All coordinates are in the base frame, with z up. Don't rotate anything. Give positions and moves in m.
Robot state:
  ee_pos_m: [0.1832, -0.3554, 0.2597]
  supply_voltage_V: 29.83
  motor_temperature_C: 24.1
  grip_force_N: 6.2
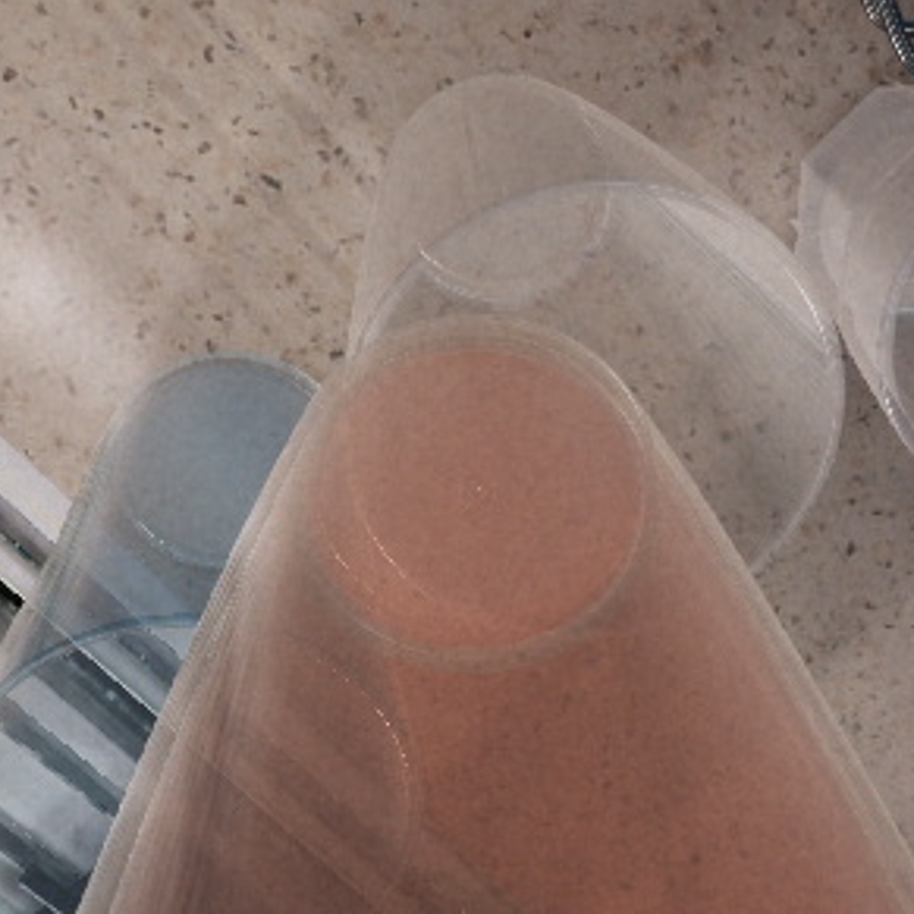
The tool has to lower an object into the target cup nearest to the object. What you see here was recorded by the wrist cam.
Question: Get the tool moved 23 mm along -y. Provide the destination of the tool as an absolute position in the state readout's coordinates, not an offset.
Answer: [0.1832, -0.3784, 0.2597]

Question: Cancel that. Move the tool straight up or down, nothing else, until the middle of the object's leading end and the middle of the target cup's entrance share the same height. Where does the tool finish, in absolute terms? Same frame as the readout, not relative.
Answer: [0.1832, -0.3554, 0.2551]
